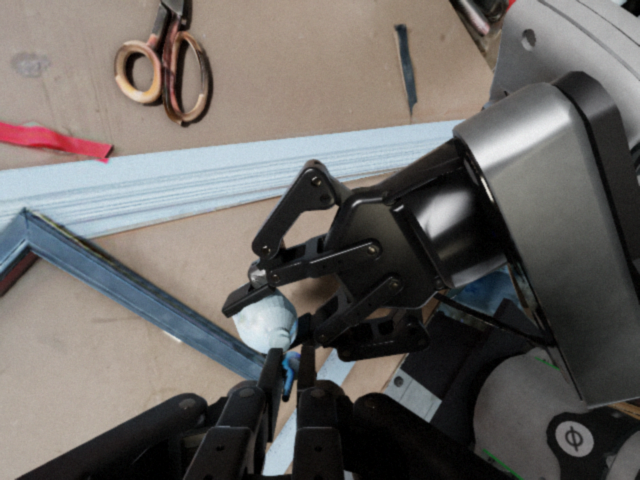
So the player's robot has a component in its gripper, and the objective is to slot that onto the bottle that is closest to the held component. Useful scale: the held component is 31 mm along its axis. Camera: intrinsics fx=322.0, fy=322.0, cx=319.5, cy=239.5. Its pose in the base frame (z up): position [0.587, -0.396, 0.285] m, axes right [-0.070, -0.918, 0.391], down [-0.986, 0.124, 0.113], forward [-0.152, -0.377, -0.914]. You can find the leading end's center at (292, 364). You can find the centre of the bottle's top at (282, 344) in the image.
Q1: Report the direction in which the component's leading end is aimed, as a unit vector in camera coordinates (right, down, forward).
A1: [0.01, -0.03, 1.00]
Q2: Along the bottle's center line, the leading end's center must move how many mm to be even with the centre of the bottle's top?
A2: 17.8 mm
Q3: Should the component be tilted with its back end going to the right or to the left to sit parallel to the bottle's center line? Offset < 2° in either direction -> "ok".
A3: right
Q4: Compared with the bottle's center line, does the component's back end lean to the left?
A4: yes
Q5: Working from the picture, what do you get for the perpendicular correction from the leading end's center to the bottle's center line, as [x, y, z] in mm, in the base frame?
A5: [2.4, -0.5, 0.0]
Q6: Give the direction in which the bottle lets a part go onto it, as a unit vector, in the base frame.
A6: [0.00, 0.00, -1.00]
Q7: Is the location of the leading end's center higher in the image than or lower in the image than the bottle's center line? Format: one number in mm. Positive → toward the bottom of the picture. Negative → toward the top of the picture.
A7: 2.4
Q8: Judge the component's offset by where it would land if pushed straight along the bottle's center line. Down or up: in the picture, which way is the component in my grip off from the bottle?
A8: down
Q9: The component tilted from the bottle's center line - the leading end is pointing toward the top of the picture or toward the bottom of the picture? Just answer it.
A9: down
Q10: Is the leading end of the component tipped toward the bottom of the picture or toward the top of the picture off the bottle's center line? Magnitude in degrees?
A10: 5° down
